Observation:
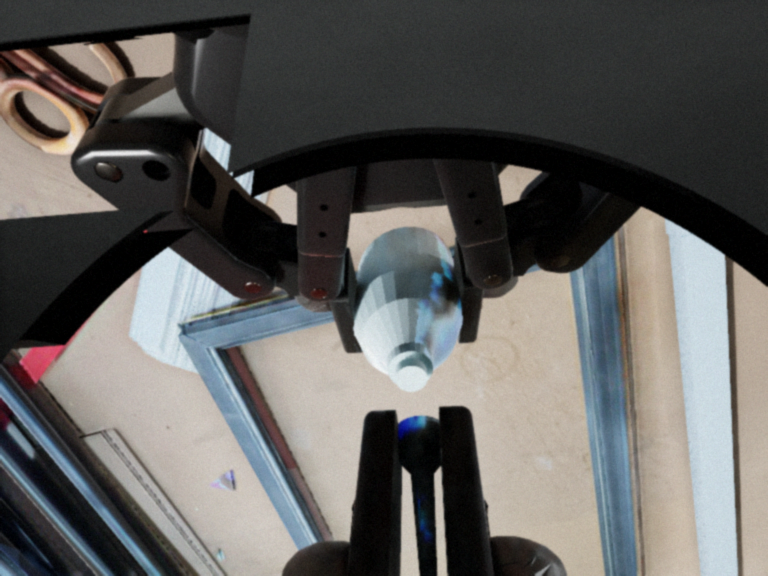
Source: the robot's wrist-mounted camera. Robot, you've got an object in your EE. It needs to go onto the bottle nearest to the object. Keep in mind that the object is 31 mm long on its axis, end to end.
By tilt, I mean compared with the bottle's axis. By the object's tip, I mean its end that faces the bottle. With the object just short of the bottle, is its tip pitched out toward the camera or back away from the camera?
Out toward the camera
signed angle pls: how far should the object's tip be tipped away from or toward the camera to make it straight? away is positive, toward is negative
+8°
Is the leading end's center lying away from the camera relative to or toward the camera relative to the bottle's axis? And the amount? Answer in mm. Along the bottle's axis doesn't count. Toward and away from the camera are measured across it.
Toward, 3.8 mm
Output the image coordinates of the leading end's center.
(419, 435)
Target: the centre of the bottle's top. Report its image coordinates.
(411, 379)
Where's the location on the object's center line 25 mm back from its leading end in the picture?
(427, 546)
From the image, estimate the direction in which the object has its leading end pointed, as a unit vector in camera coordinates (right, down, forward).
[0.01, -0.56, 0.83]
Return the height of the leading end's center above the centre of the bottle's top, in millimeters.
25.7 mm
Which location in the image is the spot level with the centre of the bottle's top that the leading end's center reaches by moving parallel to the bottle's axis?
(414, 367)
